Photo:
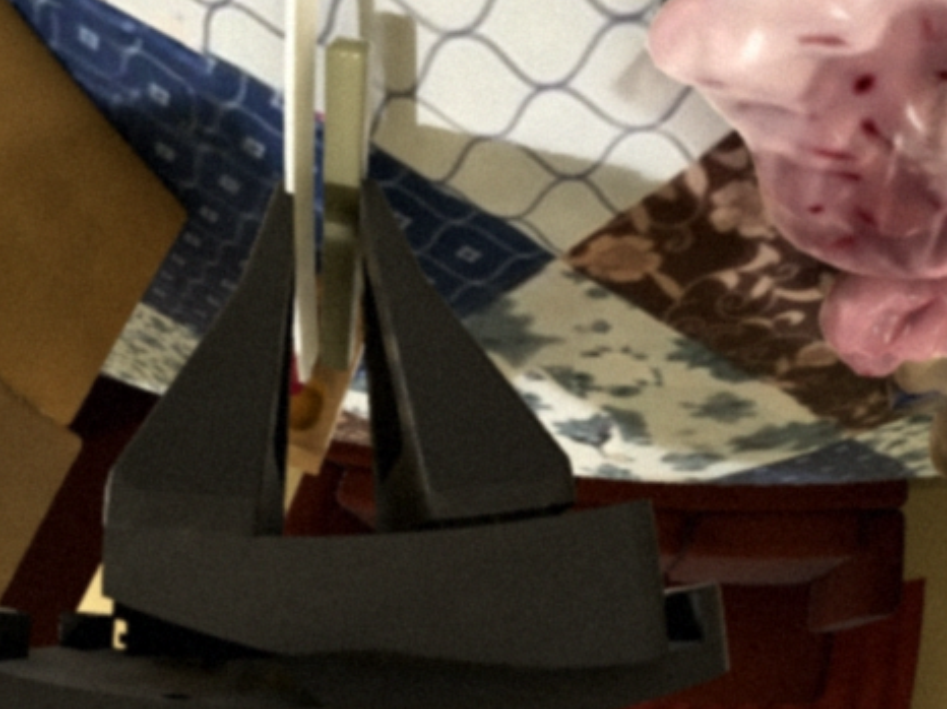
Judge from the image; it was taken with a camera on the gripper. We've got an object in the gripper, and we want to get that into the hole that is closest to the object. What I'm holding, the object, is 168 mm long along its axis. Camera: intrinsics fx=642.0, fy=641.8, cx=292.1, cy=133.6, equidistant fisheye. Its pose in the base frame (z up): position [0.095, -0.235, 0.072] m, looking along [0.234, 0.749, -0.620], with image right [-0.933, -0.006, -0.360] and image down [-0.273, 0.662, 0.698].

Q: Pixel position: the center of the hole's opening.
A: (298, 402)
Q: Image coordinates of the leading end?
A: (289, 378)
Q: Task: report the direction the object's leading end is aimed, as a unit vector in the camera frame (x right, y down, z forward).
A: [0.01, 0.83, 0.56]
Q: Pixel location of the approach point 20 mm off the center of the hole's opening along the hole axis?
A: (299, 382)
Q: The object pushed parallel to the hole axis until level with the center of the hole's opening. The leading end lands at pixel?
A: (289, 403)
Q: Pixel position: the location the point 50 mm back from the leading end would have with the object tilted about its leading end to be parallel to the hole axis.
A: (290, 305)
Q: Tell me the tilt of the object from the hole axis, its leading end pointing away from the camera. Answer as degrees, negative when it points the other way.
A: -14
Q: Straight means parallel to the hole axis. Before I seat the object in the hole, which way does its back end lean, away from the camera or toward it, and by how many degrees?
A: Away from the camera, by 14 degrees.
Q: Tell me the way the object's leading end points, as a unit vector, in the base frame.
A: [-0.10, 0.97, 0.22]
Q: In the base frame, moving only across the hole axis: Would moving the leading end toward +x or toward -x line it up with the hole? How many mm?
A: -x, 2.5 mm
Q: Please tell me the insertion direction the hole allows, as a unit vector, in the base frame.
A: [0.00, 1.00, 0.00]
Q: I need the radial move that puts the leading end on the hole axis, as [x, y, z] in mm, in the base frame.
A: [-2.5, 0.0, -1.3]
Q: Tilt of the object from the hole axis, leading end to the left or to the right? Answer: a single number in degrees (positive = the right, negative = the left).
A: 1
